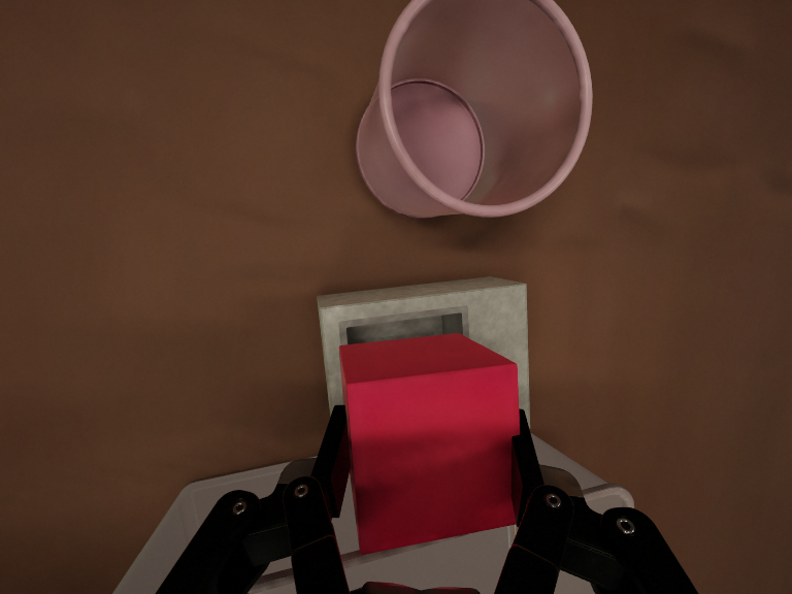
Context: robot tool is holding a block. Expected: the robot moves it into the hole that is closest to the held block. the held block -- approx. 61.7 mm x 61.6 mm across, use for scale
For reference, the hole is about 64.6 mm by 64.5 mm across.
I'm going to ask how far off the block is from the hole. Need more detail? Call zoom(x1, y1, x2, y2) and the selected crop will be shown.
zoom(240, 230, 500, 490)
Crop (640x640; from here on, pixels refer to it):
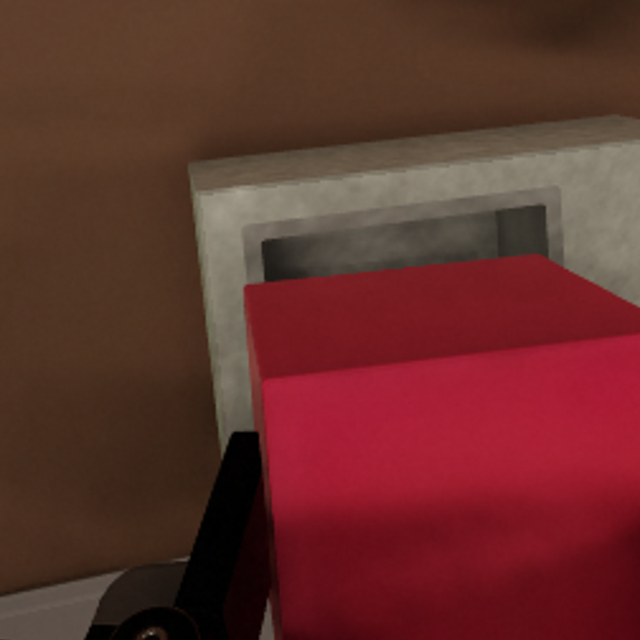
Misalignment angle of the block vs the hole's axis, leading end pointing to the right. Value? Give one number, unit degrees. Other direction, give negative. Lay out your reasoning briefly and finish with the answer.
Leading end at x=405, y=415
50 mm back along its center line: x=470, y=524
If it were straight, that would be at x=484, y=538
The difference has a component of 14.4 px to the left
At about 6.16 px/mm, that's 14.4 / 6.16 = 2.3 mm
Its tail end leans asin(2.3 / 50) = 3° that way, so its leading end points to the right
=> +3
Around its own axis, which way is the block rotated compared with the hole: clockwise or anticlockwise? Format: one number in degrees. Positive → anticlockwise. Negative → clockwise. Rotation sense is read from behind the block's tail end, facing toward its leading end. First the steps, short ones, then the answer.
Across its leading end, its midline runs from x=254, y=435 to x=547, y=396
Matched to the hole, that would run from x=255, y=438 to x=547, y=393
So it's rolled about 1° clockwise
=> -1
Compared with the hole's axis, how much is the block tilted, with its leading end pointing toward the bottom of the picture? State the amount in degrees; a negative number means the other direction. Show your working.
Leading end at x=405, y=415
50 mm back along its center line: x=470, y=524
If it were straight, that would be at x=484, y=538
The difference has a component of 15.5 px toward the top of the picture
At about 6.02 px/mm, that's 15.5 / 6.02 = 2.6 mm
Its tail end leans asin(2.6 / 50) = 3° that way, so its leading end points toward the bottom of the picture
=> +3
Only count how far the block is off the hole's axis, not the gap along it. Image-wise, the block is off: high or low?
Low
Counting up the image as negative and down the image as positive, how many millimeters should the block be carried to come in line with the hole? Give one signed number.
-4.8 mm
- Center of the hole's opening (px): x=418, y=362
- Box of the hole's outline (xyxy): [260, 203, 560, 523]
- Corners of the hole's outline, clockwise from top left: x=260, y=240, x=545, y=203, x=560, y=471, x=289, y=523
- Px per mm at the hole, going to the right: 4.3
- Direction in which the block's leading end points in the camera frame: [-0.18, -0.09, 0.98]
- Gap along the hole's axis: 17.2 mm
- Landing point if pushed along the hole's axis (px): x=385, y=385
